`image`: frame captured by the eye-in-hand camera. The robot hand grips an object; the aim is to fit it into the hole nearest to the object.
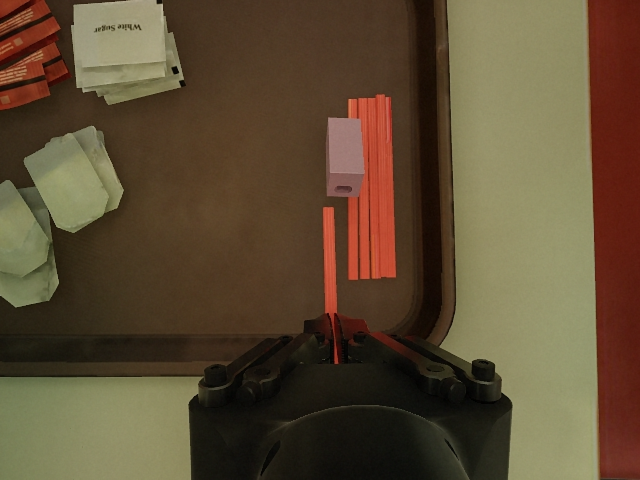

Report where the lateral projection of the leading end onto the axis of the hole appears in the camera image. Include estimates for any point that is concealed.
(343, 202)
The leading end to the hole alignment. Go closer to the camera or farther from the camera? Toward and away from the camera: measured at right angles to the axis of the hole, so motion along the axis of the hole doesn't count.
closer
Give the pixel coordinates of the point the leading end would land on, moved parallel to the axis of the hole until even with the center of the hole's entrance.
(328, 194)
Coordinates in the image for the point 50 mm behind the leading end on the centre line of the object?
(330, 290)
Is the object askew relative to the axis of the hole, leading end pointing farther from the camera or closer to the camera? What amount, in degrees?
closer, 13.6°
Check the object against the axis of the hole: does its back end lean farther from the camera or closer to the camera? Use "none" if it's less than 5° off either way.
farther
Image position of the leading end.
(328, 207)
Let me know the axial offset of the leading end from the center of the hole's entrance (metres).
0.010 m
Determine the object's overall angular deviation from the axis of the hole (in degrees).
13.6°
